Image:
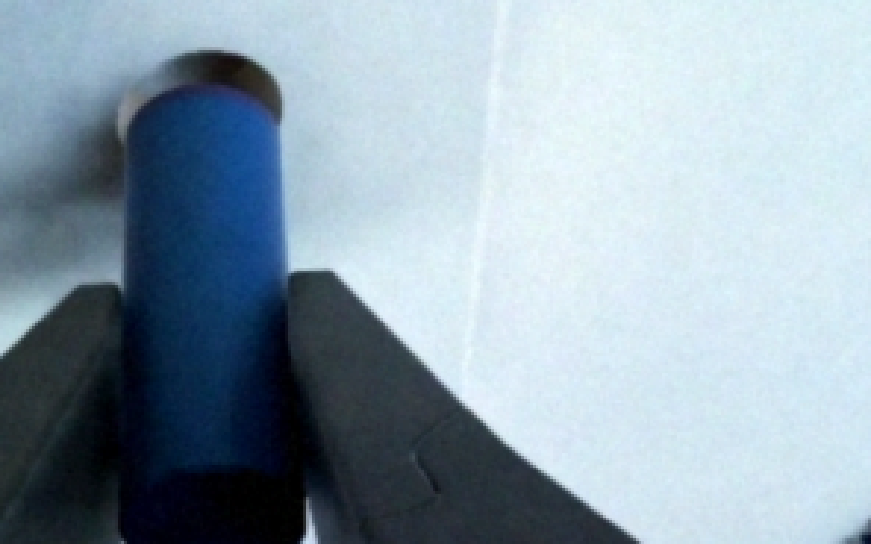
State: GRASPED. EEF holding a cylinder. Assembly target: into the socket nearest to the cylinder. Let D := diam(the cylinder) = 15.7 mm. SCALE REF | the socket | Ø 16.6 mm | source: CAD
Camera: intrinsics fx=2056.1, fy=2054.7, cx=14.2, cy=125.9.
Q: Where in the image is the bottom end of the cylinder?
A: (202,140)

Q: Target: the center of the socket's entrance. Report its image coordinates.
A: (200,117)

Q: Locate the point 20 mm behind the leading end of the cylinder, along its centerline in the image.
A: (206,281)

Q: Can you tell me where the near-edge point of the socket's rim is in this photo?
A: (184,54)

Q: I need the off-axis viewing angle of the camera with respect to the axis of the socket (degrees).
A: 40°

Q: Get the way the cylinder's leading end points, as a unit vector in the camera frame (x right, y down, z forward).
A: [0.05, -0.65, 0.75]

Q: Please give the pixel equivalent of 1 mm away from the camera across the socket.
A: 7.5

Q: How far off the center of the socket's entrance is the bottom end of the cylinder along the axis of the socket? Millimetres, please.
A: 3.1 mm

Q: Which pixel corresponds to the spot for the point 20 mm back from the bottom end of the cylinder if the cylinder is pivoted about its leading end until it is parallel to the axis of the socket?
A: (236,276)

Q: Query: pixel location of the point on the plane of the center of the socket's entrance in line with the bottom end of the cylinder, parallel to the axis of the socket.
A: (197,121)

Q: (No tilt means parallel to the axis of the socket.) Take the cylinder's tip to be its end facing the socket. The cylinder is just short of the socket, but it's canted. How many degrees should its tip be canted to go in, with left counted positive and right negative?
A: +8°

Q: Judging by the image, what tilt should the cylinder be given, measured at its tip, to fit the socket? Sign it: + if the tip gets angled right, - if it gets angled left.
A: -8°

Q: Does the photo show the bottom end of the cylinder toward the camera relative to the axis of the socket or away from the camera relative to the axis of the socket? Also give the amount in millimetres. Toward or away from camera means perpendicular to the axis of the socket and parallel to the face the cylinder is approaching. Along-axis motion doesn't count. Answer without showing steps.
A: Away, 0.4 mm

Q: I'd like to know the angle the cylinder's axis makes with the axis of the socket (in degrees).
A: 8°
